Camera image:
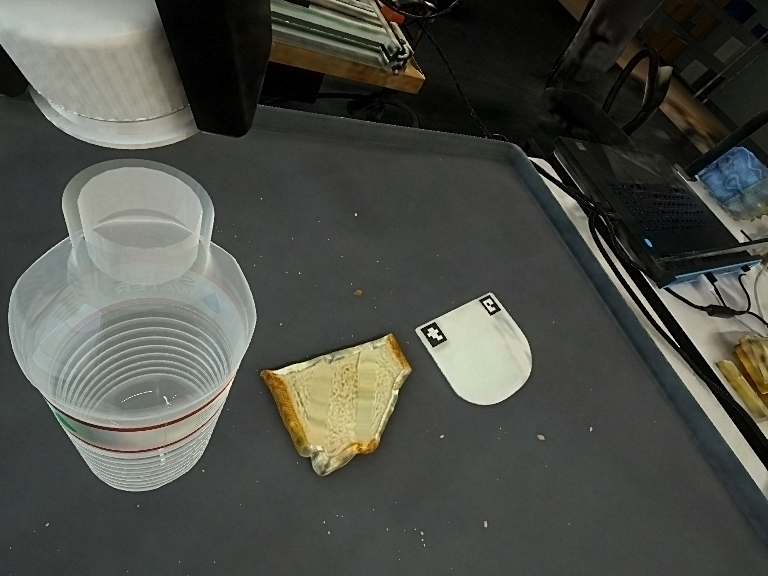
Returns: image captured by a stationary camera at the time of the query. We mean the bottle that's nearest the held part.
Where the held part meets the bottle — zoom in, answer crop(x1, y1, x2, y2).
crop(0, 0, 390, 390)
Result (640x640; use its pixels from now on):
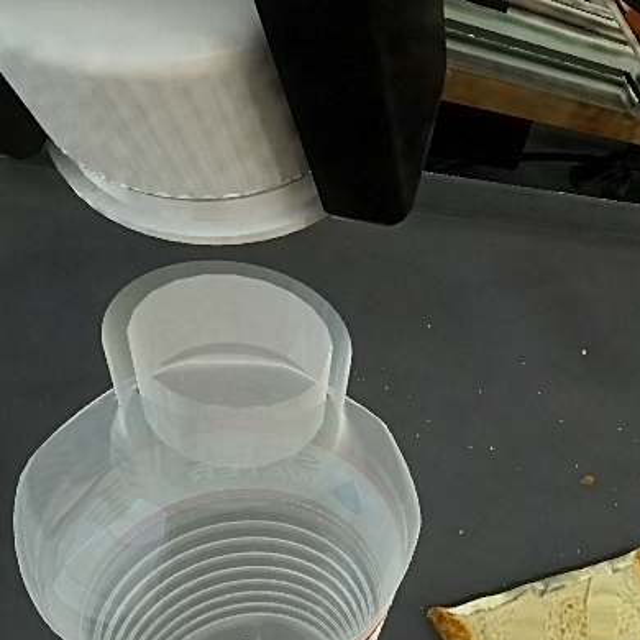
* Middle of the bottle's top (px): (237, 337)
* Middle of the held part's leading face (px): (227, 130)
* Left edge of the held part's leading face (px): (54, 132)
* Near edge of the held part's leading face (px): (238, 248)
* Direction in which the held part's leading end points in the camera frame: [-0.19, 0.36, 0.91]
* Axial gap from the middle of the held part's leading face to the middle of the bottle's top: 28.8 mm
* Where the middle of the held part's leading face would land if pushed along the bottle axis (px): (234, 338)
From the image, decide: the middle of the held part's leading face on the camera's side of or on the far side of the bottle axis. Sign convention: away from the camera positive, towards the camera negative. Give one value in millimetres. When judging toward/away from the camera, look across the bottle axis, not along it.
-0.1
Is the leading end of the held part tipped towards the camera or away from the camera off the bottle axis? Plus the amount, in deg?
8 deg away
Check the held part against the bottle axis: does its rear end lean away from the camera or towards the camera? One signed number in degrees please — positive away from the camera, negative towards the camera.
-8
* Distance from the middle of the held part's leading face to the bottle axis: 0.3 mm
